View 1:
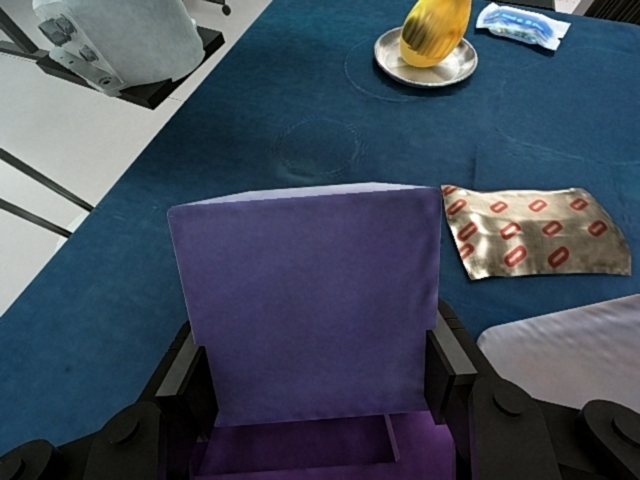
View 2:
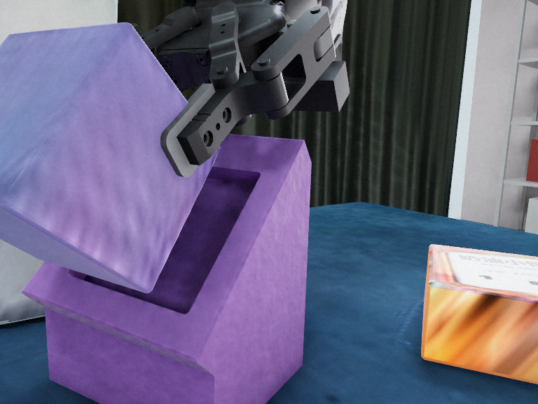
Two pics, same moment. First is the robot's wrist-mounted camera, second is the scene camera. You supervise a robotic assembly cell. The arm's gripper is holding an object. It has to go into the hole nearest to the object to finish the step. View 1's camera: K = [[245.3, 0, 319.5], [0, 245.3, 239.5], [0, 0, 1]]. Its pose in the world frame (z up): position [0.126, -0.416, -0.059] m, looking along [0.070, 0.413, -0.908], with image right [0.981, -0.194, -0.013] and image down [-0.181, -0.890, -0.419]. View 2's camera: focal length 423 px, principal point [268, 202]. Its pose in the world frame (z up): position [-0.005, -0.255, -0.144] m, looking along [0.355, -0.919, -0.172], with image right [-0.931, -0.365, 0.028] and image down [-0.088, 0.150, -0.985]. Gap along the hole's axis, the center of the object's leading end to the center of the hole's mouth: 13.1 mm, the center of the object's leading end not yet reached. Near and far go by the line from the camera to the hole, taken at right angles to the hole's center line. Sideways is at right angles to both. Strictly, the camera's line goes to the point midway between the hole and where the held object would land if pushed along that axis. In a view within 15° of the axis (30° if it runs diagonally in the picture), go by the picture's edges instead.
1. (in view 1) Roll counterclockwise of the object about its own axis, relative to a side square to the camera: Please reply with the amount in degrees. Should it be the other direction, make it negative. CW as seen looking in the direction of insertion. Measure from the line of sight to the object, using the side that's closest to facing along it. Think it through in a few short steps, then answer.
Across its leading end, its midline runs from [244, 351] to [396, 340]
Square to the camera, that would run from [243, 353] to [395, 338]
So it's rolled about 2° clockwise
=> -2
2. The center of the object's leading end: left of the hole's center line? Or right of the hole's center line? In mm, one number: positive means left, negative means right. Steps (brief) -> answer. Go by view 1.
Leading end at [320, 346], hole at [298, 371]
Gap along the axis ≈ 13.1 mm
Pushed straight in, it lands at [322, 367]
Its miss has a component of 24.6 px right
Scale that way ≈ 2.13 px/mm
Offset = 24.6 / 2.13 = 11.5 mm
=> -11.5
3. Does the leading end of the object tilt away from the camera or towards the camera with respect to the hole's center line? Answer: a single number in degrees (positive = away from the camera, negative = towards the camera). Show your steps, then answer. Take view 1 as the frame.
If it were straight, the object would be seen about 46° from end-on
It's seen about 52° from end-on
Its back end leans 52 - 46 = 6° away from the camera, so its leading end points towards the camera
=> -6
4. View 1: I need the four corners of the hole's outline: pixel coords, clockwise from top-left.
[243, 323], [361, 314], [401, 461], [181, 477]
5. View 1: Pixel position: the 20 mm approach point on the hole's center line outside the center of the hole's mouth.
[293, 337]
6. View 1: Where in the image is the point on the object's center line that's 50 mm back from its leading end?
[311, 240]
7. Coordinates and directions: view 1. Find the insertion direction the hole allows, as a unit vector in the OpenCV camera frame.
[0.09, 0.93, 0.36]
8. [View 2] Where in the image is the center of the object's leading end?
[131, 205]
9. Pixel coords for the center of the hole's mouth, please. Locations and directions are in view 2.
[164, 223]
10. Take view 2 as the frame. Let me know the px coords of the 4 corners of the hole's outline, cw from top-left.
[149, 158], [261, 172], [187, 315], [66, 274]
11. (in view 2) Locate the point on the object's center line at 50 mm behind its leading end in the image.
[51, 137]
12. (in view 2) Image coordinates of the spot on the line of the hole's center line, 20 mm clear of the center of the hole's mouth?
[143, 197]
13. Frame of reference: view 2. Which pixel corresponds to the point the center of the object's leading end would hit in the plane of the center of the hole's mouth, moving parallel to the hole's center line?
[145, 221]
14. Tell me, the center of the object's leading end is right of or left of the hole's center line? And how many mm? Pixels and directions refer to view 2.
left, 6.2 mm
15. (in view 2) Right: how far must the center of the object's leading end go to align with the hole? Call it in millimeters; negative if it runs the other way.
6.2
